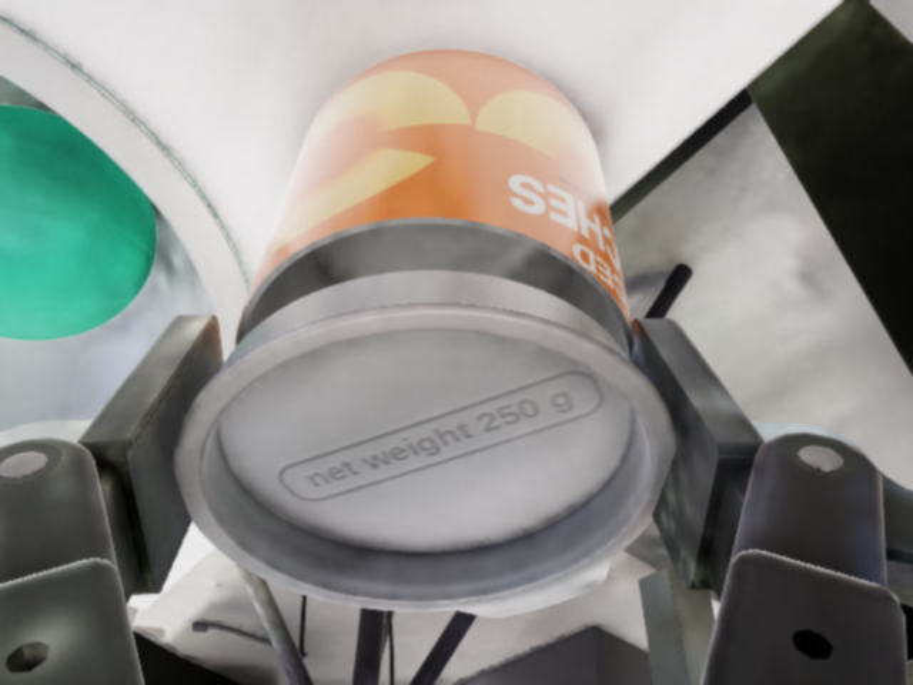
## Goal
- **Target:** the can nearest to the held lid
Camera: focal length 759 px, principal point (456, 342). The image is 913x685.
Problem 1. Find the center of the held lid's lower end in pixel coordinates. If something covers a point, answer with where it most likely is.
(428, 437)
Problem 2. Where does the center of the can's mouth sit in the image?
(436, 382)
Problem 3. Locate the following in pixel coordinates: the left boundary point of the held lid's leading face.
(211, 434)
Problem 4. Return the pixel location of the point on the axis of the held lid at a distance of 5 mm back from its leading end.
(429, 465)
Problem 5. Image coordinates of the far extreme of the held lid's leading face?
(419, 551)
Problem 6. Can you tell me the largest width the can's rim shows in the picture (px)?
387
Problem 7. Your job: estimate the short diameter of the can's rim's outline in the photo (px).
269
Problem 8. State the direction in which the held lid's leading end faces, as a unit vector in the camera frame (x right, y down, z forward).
[-0.04, -0.69, 0.72]
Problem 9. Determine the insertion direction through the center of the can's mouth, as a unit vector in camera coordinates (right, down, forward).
[0.04, -0.69, 0.72]
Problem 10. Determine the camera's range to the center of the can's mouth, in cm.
12.4 cm
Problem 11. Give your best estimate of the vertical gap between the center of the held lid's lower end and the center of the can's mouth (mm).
15.7
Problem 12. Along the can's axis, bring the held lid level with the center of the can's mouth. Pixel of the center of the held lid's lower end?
(434, 359)
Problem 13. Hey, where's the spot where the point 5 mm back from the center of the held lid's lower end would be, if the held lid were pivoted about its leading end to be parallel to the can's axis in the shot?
(426, 465)
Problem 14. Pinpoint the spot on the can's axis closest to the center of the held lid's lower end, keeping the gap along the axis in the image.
(430, 459)
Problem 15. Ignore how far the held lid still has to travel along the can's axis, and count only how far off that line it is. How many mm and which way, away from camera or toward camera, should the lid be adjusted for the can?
5.1 mm away from the camera.
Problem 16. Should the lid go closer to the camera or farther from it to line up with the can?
Farther
